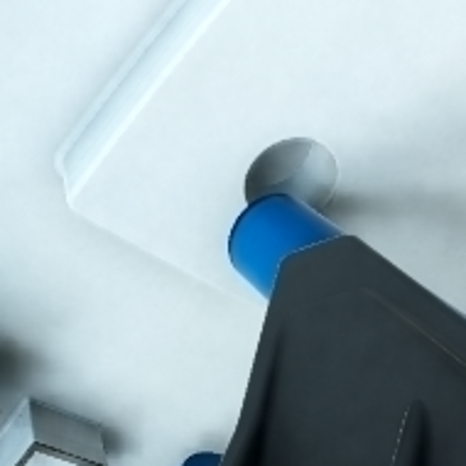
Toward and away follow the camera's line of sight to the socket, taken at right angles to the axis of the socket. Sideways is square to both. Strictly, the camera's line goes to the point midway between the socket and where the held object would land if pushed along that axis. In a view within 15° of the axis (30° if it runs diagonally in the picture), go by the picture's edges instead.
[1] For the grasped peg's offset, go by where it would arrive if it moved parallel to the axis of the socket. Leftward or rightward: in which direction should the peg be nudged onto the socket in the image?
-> Rightward
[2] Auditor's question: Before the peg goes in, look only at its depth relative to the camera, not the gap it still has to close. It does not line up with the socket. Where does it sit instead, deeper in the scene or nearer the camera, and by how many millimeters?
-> Deeper in the scene, 1.9 mm
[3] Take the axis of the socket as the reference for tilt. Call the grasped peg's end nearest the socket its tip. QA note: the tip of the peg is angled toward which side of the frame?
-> Left
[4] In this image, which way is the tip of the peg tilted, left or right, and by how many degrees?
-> Left, 14 degrees
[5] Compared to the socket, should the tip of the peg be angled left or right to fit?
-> Right.
